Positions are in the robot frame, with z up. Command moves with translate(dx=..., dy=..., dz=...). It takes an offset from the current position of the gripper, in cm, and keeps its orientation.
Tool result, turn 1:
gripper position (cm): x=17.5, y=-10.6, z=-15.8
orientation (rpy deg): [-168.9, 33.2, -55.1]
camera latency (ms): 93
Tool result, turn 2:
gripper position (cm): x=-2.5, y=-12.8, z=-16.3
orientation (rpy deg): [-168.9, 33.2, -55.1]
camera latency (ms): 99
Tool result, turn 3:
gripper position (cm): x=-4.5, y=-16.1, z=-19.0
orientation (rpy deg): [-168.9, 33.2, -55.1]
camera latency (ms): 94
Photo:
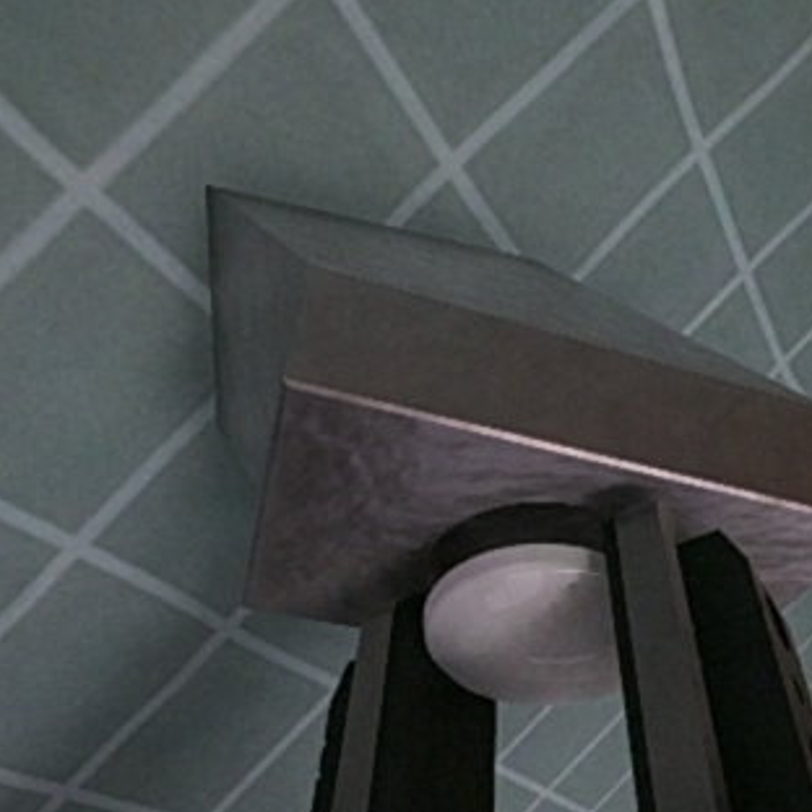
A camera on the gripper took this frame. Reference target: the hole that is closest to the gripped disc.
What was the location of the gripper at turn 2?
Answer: x=-2.5, y=-12.8, z=-16.3
